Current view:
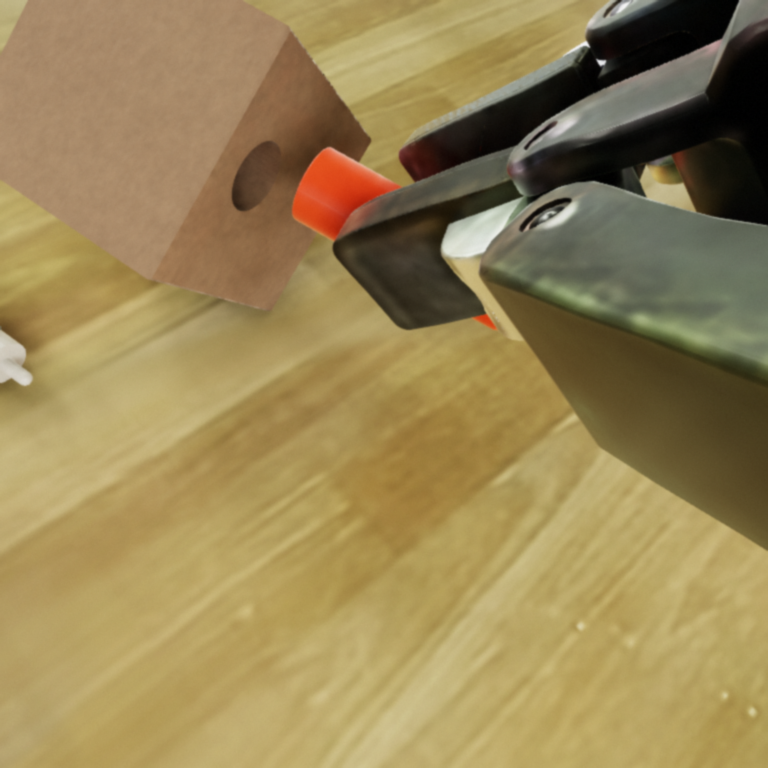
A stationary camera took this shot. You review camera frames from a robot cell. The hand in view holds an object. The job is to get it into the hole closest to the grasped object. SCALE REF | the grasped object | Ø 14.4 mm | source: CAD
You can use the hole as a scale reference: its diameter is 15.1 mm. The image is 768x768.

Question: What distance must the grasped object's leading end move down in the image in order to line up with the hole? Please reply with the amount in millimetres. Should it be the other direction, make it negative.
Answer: 4.3

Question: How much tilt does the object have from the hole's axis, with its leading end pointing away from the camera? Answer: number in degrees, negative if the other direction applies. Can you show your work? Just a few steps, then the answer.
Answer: If it were straight, the object would be seen about 65° from end-on
It's seen about 74° from end-on
Its rear end leans 74 - 65 = 9° farther from the camera, so its leading end points closer to the camera
Answer: -9

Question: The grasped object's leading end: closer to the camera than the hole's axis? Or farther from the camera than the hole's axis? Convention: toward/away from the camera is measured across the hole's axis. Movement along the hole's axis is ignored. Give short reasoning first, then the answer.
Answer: Leading end at (312, 183), hole at (257, 176)
Gap along the axis ≈ 14.5 mm
Pushed straight in, it lands at (250, 146)
Its miss has a component of 20.2 px closer to the camera
Scale that way ≈ 2.67 px/mm
Offset = 20.2 / 2.67 = 7.6 mm
Answer: Closer
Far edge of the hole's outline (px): (272, 185)
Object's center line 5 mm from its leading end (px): (335, 196)
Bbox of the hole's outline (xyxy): [231, 141, 281, 211]
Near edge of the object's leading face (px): (302, 176)
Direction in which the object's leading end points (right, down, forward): [-0.86, -0.50, 0.06]
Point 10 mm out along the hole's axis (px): (297, 201)
